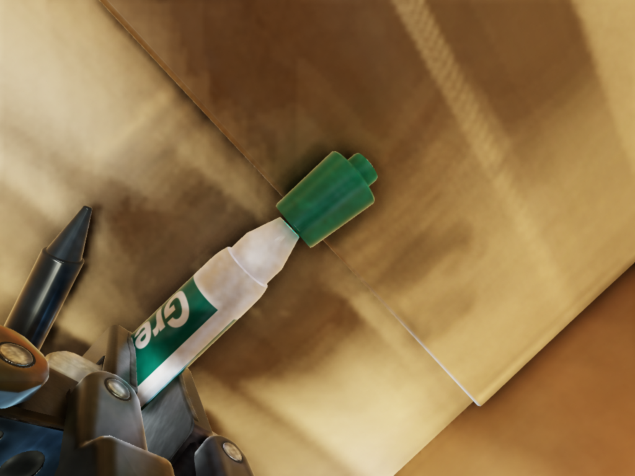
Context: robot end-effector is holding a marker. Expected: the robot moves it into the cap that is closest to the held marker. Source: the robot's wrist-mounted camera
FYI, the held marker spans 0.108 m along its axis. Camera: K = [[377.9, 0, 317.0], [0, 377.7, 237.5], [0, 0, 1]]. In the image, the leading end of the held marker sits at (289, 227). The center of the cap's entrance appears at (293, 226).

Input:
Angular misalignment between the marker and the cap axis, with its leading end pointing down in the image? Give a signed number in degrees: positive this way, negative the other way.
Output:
-4
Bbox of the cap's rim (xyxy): [276, 207, 308, 246]
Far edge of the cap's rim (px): (293, 226)
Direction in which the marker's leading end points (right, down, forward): [0.72, -0.69, 0.00]

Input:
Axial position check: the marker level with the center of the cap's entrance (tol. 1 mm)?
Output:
Yes
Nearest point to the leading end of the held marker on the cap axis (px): (291, 228)
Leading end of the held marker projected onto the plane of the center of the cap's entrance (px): (291, 225)
